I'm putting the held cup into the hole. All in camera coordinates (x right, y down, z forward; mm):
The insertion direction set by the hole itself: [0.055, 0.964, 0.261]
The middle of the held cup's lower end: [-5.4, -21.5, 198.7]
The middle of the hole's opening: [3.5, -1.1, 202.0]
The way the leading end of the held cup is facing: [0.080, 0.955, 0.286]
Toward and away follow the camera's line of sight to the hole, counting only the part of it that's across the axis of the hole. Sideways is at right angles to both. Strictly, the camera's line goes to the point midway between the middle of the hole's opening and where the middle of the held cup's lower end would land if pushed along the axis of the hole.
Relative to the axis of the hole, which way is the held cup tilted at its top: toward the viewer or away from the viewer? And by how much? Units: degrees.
1 degree toward

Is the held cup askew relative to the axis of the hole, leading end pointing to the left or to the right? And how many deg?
1 degree right

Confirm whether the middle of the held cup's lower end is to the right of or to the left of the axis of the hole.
Left

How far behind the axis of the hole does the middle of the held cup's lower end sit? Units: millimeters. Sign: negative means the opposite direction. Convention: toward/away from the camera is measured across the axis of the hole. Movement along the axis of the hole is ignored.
2.2
